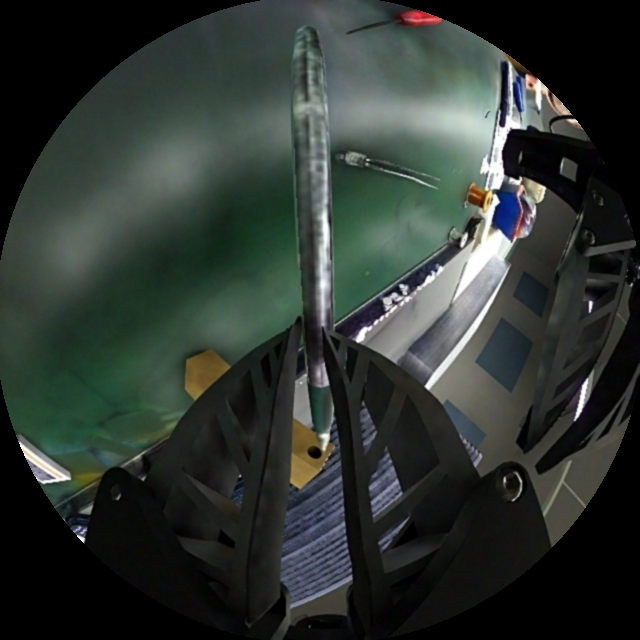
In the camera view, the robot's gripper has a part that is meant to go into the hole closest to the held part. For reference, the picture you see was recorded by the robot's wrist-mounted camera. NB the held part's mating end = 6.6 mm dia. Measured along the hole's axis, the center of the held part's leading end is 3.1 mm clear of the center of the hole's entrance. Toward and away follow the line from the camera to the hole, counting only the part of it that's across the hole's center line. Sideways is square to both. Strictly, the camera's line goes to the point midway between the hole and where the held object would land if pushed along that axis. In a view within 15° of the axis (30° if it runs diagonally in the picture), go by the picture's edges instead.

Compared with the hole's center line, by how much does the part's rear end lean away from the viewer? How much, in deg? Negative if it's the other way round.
-15
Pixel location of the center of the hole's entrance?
(314, 452)
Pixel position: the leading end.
(324, 451)
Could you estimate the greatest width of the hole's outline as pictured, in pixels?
15 px
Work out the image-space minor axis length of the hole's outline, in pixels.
12 px
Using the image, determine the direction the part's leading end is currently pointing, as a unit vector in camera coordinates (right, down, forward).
[0.04, 0.90, 0.43]
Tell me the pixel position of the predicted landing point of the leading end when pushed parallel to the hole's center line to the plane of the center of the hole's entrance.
(321, 454)
